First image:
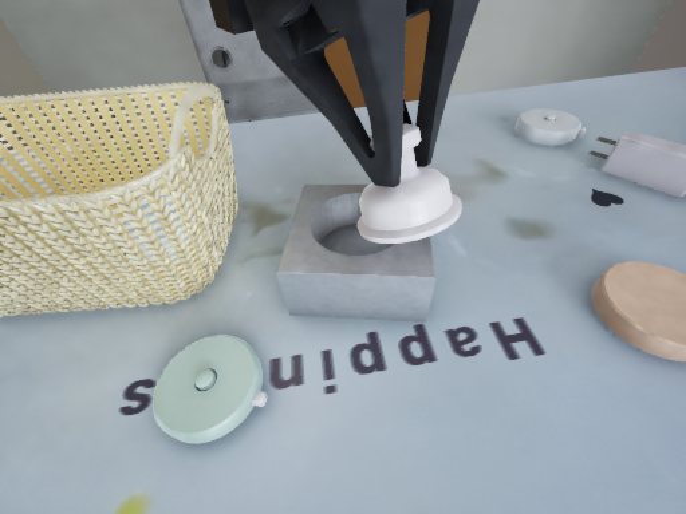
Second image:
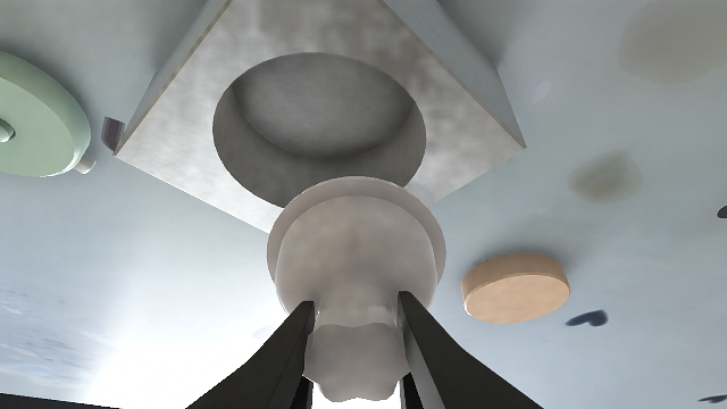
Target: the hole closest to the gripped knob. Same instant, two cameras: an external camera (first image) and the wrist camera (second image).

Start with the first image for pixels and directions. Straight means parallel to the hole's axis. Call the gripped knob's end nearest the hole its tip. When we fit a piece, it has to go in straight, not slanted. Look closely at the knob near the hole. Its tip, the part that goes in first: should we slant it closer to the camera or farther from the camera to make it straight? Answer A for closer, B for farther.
B
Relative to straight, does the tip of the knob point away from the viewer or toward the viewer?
toward
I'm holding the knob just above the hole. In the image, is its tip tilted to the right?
Yes
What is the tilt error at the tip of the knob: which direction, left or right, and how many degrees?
Right, 15°
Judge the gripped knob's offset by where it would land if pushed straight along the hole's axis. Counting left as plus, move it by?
28 mm
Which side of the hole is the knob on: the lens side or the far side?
the lens side
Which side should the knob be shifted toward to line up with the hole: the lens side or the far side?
the far side
